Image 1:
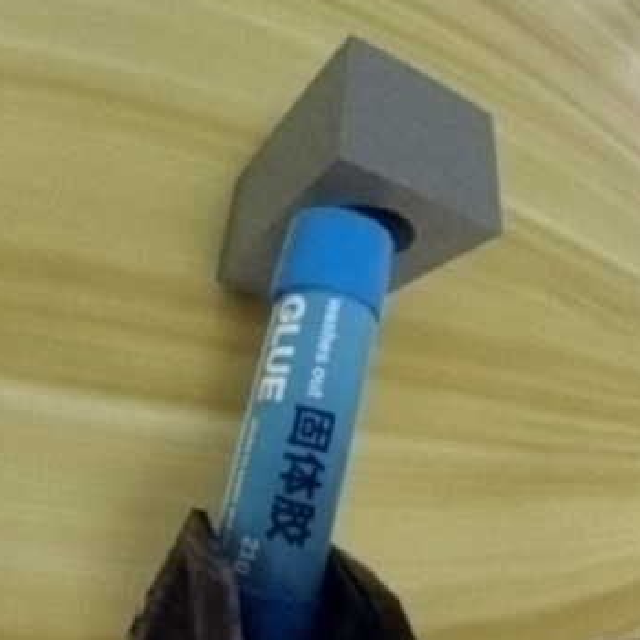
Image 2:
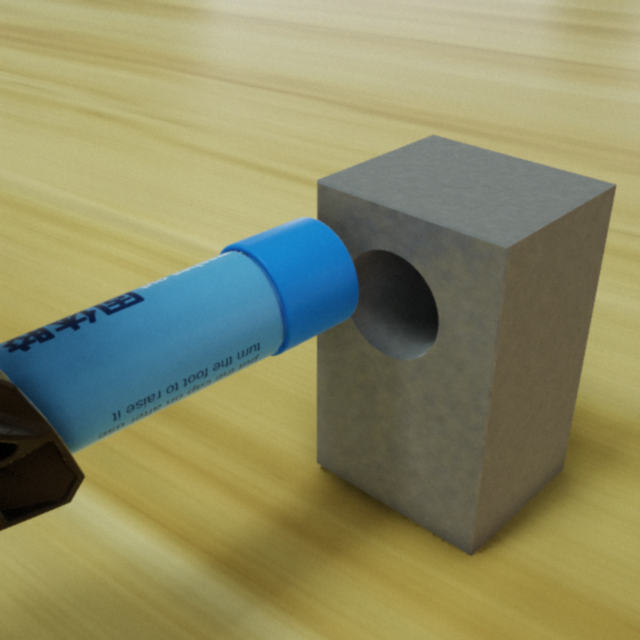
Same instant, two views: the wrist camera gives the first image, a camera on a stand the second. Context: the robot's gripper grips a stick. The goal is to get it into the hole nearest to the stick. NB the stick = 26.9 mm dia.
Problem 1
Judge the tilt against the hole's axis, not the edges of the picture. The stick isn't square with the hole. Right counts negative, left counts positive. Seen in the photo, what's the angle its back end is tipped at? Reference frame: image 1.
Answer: 6.7°
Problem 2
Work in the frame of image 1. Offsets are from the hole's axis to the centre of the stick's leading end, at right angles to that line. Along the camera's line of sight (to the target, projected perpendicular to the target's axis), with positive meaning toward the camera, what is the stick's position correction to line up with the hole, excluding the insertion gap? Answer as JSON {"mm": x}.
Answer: {"mm": -14}
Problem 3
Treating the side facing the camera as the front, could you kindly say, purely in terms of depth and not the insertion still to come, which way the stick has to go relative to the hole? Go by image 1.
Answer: Toward the back
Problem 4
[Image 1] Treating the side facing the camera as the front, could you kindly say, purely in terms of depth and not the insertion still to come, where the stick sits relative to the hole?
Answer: In front of it
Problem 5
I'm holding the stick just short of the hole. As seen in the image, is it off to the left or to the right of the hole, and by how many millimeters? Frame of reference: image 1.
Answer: To the left, 6 mm
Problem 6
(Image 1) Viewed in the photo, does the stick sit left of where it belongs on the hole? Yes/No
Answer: Yes
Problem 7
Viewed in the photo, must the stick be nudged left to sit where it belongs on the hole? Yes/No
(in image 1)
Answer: No
